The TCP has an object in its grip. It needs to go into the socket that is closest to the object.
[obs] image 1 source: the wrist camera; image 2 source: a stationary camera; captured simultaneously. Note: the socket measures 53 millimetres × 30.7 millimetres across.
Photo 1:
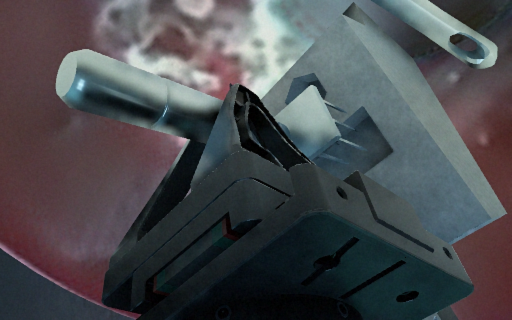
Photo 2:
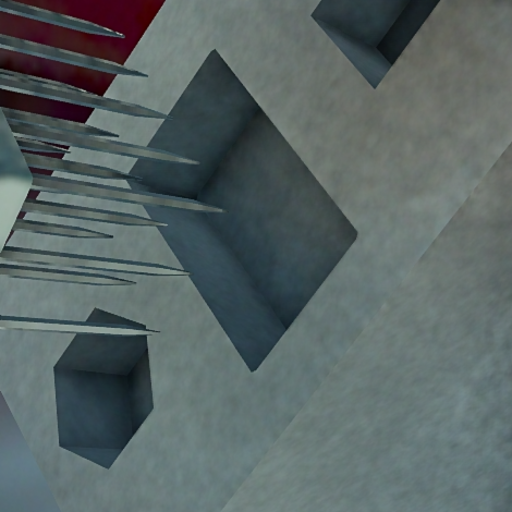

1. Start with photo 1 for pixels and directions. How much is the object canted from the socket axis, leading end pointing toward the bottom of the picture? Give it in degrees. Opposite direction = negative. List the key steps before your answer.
Leading end at x=322, y=157
50 mm back along its center line: x=258, y=136
If it were straight, that would be at x=259, y=155
The difference has a component of 18.9 px toward the top of the picture
At about 2.27 px/mm, that's 18.9 / 2.27 = 8.3 mm
Its back end leans asin(8.3 / 50) = 10° that way, so its leading end points toward the bottom of the picture
So: 10
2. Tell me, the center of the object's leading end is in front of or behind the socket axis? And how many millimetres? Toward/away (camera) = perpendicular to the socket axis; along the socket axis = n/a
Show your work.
Photo 1: leading end at x=322, y=157, socket at x=341, y=157
Photo 2: leading end at x=141, y=179, socket at x=232, y=204
Let g be the gap along the axis, d the offset away from photo 1's camera, and s the offset downward in photo 1
s ≈ 0.2 mm
In photo 1 it looks 9.9 mm out along the axis: 0.51 g + 0.86 d = 9.9
In photo 2 it looks 14.3 mm out along the axis: 0.76 g - 0.27 d - 0.59 s = 14.3
Solving: g = 19.0 mm, d = 0.2 mm
So: 0.2 mm behind
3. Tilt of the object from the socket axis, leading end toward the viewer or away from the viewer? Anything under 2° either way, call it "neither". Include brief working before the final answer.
If it were straight, the object would be seen about 33° from end-on
It's seen about 36° from end-on
Its back end leans 36 - 33 = 3° away from the viewer, so its leading end points toward the viewer
So: Toward
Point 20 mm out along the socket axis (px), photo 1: x=321, y=156
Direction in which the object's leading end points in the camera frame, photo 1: [0.68, 0.18, 0.71]
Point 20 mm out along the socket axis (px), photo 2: x=135, y=177
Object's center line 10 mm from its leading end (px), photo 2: x=81, y=168
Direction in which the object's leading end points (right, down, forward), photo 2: [0.67, 0.07, 0.74]
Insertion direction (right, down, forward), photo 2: [0.54, 0.14, 0.83]
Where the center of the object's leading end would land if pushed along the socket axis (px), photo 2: x=233, y=204
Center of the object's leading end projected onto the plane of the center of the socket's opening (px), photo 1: x=341, y=157
